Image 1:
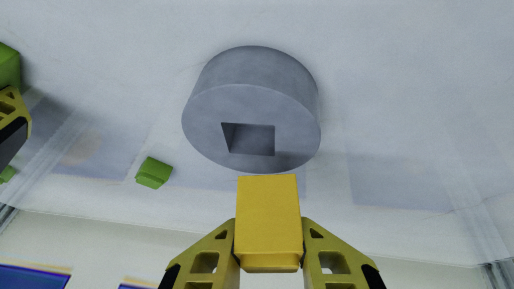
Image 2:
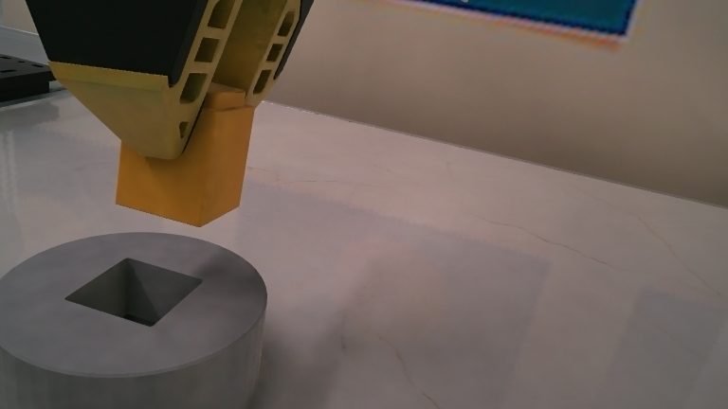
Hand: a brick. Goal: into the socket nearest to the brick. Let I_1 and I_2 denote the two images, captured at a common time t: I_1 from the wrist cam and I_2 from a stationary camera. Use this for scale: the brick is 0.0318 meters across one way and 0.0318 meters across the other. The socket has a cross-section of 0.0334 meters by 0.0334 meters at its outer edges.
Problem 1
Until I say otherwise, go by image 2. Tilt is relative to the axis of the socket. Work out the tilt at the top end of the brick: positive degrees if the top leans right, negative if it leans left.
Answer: +5°

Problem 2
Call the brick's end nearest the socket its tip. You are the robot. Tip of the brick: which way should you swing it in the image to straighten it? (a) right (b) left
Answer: a

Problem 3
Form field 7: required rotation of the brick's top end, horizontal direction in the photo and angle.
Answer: Left, 5°

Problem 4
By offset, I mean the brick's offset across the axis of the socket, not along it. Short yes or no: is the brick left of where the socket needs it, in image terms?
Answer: No

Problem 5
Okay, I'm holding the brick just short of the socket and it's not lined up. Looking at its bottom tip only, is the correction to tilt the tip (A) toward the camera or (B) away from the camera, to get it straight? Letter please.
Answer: B

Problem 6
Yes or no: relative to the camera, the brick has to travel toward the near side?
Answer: Yes
